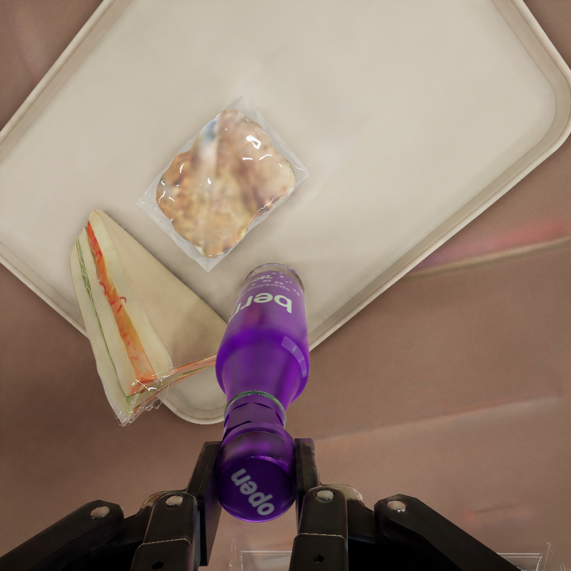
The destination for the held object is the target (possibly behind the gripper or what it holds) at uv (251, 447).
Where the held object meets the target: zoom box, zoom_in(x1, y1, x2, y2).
zoom_in(180, 370, 320, 510)
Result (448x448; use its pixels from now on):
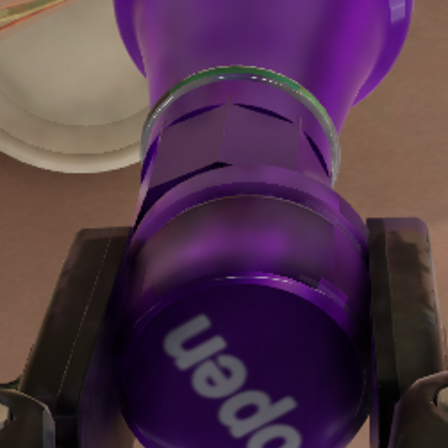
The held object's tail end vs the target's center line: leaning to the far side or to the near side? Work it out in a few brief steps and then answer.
Leading end at (253, 275)
10 mm back along its center line: (247, 335)
If it were straight, that would be at (245, 339)
The difference has a component of 3.6 px to the near side
At about 7.49 px/mm, that's 3.6 / 7.49 = 0.5 mm
Its tail end leans asin(0.5 / 10) = 3° that way, so its leading end points to the far side
=> near side
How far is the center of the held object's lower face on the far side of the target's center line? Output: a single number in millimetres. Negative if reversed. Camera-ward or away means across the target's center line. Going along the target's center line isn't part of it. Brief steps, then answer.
Leading end at (253, 275), target at (227, 248)
Gap along the axis ≈ 4.0 mm
Pushed straight on, it lands at (255, 252)
Its miss has a component of 0.2 px to the far side
Scale that way ≈ 7.04 px/mm
Offset = 0.2 / 7.04 = 0.0 mm
=> 0.0
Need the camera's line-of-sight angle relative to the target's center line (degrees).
39°
